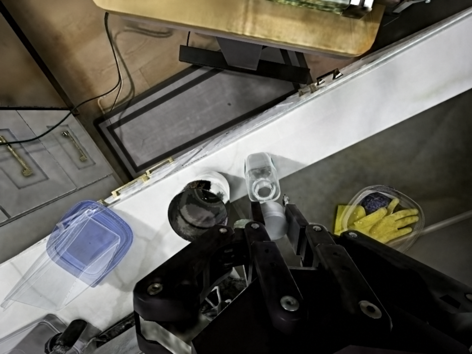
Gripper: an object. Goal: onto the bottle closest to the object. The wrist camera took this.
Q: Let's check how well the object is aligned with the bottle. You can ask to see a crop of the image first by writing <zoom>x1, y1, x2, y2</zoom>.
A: <zoom>210, 150, 310, 250</zoom>
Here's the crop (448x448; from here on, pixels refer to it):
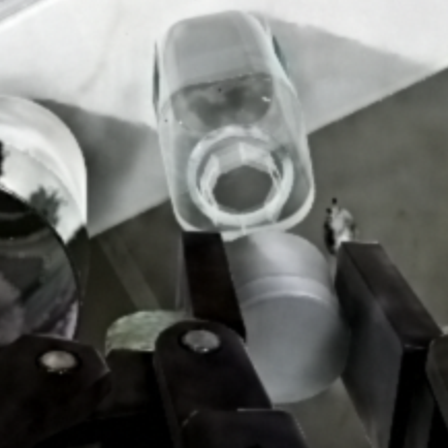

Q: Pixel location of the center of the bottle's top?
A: x=244, y=197

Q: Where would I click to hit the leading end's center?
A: x=266, y=283

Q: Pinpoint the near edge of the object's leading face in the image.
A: x=254, y=231

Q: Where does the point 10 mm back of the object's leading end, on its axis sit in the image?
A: x=274, y=318

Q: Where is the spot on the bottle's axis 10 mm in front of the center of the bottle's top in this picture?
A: x=248, y=215

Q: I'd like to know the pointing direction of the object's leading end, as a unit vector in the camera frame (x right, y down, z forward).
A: [0.00, -0.44, 0.90]

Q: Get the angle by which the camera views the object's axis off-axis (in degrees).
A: 37

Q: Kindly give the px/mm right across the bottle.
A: 4.7

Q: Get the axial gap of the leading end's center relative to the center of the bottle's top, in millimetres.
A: 34.9

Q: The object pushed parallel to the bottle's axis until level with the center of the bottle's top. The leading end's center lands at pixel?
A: x=249, y=210

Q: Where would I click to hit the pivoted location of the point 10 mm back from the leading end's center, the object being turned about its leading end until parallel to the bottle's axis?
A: x=272, y=310

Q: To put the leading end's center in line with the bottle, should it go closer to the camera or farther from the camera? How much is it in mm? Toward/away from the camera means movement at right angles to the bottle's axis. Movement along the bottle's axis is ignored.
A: 3.0 mm closer

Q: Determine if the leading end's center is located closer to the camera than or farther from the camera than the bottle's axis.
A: farther

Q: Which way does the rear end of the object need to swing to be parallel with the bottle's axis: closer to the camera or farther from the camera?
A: closer
